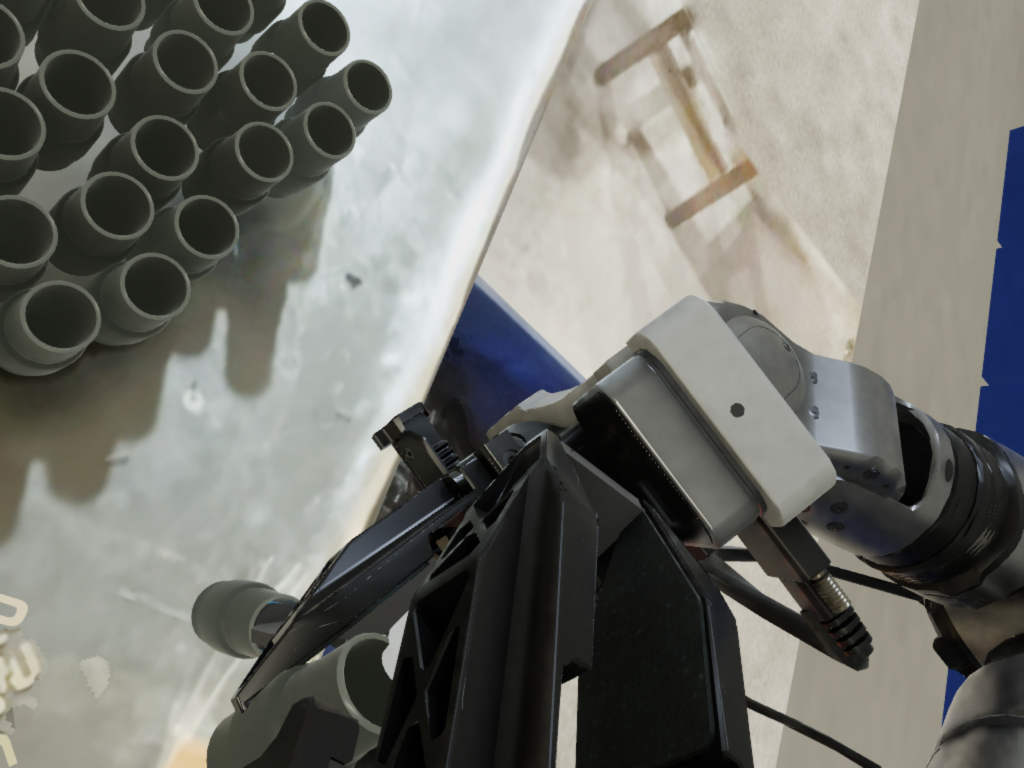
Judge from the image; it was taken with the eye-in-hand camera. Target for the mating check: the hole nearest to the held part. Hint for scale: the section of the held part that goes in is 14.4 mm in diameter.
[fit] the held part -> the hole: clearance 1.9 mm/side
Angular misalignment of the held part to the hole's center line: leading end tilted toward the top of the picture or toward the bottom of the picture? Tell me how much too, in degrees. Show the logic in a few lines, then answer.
Leading end at (401, 668)
50 mm back along its center line: (571, 503)
If it were straight, that would be at (579, 557)
The difference has a component of 51.8 px toward the top of the picture
At about 5.65 px/mm, that's 51.8 / 5.65 = 9.2 mm
Its tail end leans asin(9.2 / 50) = 11° that way, so its leading end points toward the bottom of the picture
Final answer: 11° down
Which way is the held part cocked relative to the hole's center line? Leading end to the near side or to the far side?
Near side
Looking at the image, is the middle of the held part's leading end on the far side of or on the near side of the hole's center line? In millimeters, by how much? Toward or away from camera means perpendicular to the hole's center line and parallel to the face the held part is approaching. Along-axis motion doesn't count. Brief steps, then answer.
Leading end at (401, 668), hole at (382, 680)
Gap along the axis ≈ 4.4 mm
Pushed straight in, it lands at (388, 677)
Its miss has a component of 6.5 px to the far side
Scale that way ≈ 3.75 px/mm
Offset = 6.5 / 3.75 = 1.7 mm
Final answer: 1.7 mm to the far side
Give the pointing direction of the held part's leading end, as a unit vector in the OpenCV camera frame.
[-0.67, 0.70, 0.25]
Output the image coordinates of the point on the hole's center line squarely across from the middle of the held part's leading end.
(395, 672)
